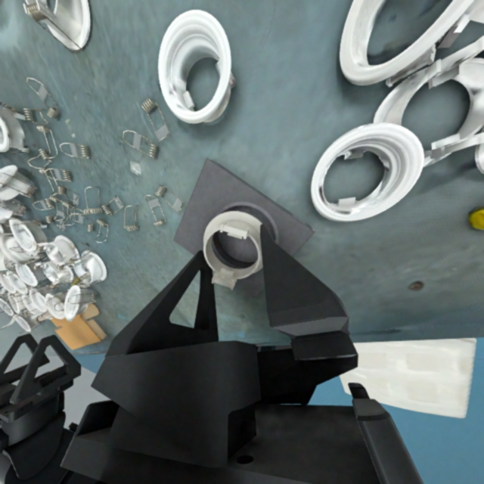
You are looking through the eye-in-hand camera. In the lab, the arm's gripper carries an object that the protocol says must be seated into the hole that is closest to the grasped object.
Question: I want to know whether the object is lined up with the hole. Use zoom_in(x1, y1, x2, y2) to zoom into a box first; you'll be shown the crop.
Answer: zoom_in(160, 150, 300, 290)
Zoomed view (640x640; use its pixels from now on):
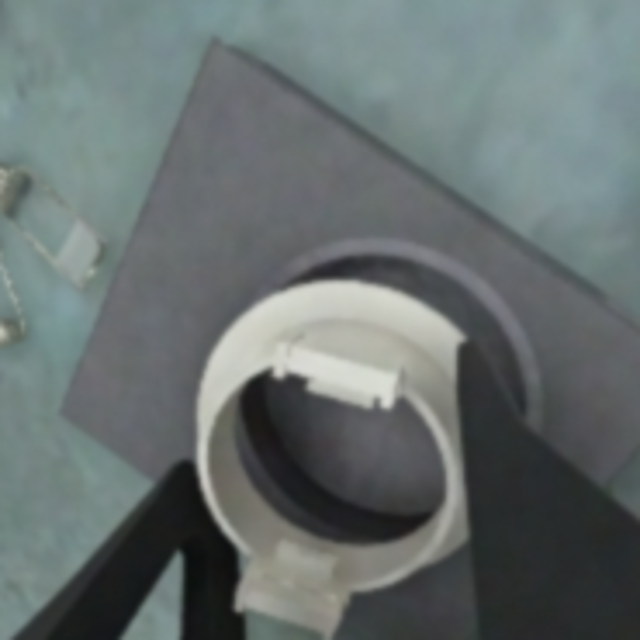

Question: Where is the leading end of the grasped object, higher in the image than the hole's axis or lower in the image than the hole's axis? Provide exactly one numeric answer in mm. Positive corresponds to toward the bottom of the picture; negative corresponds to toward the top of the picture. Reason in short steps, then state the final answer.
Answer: Leading end at (347, 439), hole at (374, 407)
Gap along the axis ≈ 14.6 mm
Pushed straight in, it lands at (368, 416)
Its miss has a component of 10.2 px toward the bottom of the picture
Scale that way ≈ 4.4 px/mm
Offset = 10.2 / 4.4 = 2.3 mm
Final answer: 2.3

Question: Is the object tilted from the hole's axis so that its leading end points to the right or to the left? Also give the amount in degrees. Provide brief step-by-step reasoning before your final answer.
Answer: Leading end at (347, 439)
20 mm back along its center line: (319, 484)
If it were straight, that would be at (311, 479)
The difference has a component of 7.6 px to the right
At about 5.64 px/mm, that's 7.6 / 5.64 = 1.3 mm
Its back end leans asin(1.3 / 20) = 4° that way, so its leading end points to the left
Final answer: 4° left
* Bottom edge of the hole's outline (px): (374, 539)
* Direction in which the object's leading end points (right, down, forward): [0.20, -0.36, 0.91]
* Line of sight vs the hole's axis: 23°
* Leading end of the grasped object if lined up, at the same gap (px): (354, 428)
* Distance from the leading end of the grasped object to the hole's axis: 2.7 mm
